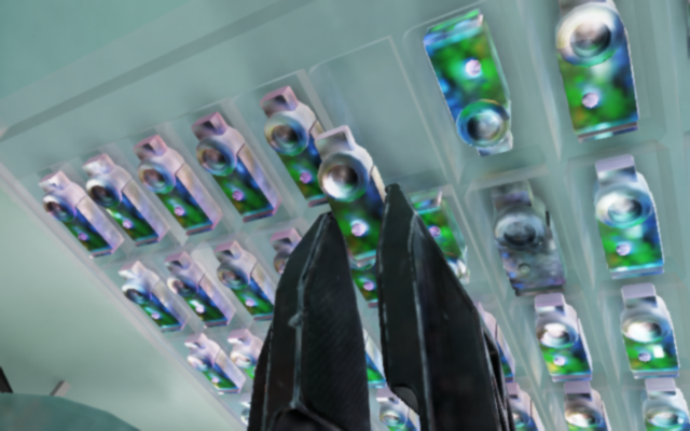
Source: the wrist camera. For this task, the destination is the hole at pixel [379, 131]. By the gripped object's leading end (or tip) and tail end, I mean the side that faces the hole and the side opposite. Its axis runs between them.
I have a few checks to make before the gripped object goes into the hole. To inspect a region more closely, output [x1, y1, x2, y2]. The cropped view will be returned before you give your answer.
[200, 0, 540, 340]
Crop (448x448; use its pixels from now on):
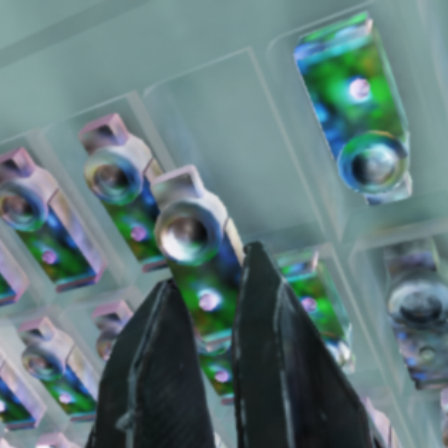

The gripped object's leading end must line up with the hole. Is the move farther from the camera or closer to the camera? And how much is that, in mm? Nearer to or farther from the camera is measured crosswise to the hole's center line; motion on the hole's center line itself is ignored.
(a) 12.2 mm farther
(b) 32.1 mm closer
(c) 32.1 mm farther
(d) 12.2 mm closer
d

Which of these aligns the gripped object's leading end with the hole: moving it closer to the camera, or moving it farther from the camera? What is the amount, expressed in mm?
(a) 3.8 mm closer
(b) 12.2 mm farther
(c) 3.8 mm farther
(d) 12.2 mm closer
d

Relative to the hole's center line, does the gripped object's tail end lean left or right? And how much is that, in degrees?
0.0°

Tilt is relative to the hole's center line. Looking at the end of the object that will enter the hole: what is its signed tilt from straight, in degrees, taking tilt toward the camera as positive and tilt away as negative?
-15.2°

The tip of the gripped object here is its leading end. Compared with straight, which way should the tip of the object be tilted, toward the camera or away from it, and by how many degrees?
Toward the camera, 15.2°

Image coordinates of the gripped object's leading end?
[209, 249]

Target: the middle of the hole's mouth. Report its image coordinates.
[236, 172]

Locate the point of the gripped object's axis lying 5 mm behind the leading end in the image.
[205, 260]

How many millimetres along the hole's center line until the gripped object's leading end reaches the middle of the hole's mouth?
8.9 mm

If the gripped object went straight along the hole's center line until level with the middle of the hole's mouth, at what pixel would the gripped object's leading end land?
[219, 223]

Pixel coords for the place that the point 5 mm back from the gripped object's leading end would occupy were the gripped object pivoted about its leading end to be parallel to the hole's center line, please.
[202, 266]

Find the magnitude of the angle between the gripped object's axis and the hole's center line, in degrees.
15.2
